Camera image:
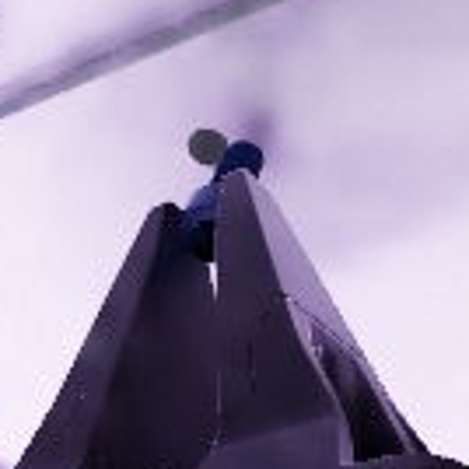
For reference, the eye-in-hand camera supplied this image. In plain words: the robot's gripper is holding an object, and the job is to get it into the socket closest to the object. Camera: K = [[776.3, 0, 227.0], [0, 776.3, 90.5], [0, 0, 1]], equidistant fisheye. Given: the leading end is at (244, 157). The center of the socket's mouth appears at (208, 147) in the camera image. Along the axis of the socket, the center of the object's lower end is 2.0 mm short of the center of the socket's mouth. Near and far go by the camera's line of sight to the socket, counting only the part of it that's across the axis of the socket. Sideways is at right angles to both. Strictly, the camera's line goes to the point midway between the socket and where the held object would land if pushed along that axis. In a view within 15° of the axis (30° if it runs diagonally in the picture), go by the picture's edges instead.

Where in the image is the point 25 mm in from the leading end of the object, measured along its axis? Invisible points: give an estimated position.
(215, 225)
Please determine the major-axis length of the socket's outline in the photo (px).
43 px
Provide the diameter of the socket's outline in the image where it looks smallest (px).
36 px
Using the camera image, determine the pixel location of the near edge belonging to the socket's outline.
(215, 130)
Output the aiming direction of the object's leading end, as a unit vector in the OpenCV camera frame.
[0.23, -0.41, 0.89]
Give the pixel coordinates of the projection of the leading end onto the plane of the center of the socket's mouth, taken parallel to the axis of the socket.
(246, 152)
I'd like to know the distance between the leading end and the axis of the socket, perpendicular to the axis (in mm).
8 mm
